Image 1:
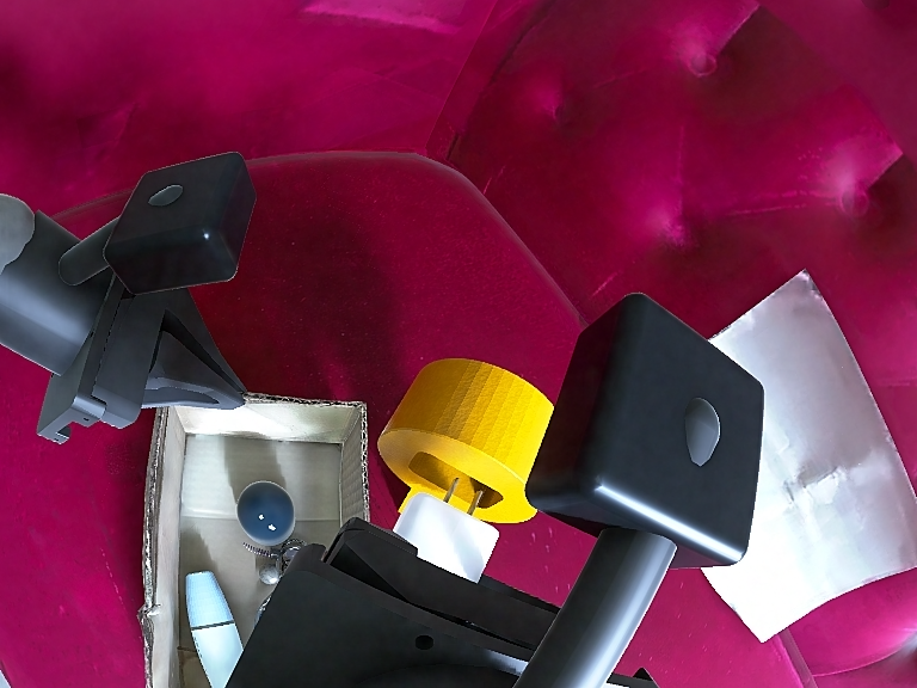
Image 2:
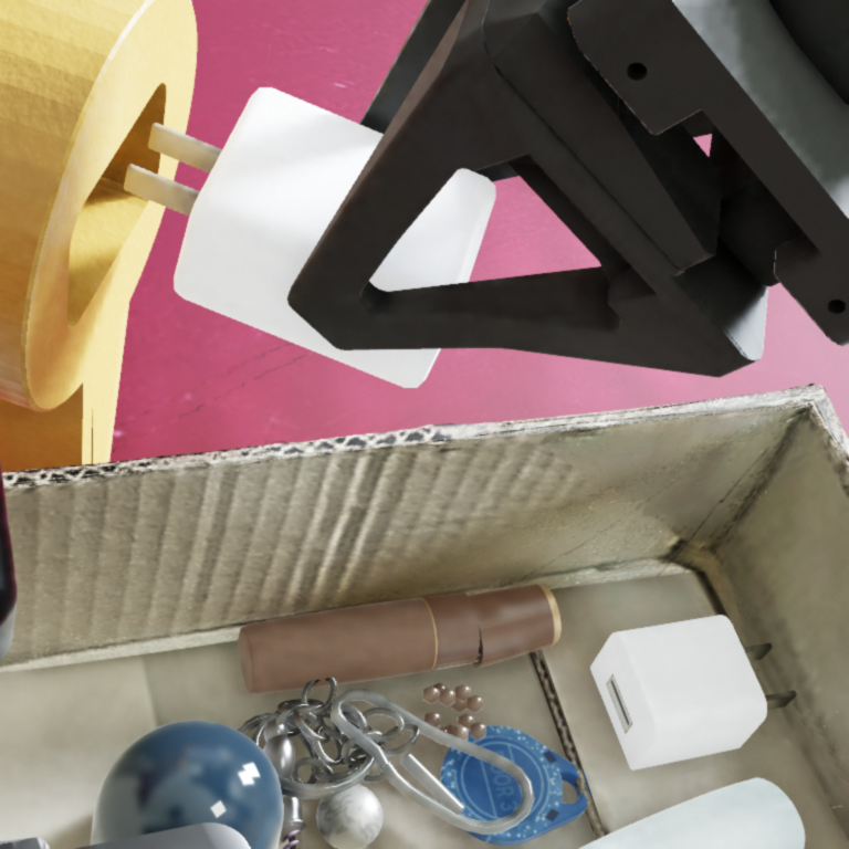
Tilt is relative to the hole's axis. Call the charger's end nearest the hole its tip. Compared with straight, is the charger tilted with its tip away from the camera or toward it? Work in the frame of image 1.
It's tilted with its tip toward the camera.
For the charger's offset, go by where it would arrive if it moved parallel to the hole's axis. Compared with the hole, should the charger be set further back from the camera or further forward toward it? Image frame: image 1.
Further back
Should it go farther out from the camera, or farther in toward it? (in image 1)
Farther out from the camera, 8 mm.
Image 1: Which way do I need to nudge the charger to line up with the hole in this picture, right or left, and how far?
Left, 7 mm
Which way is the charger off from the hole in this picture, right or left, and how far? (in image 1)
Right, 7 mm
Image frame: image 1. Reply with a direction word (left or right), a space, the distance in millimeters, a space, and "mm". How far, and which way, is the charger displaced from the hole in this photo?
right 7 mm
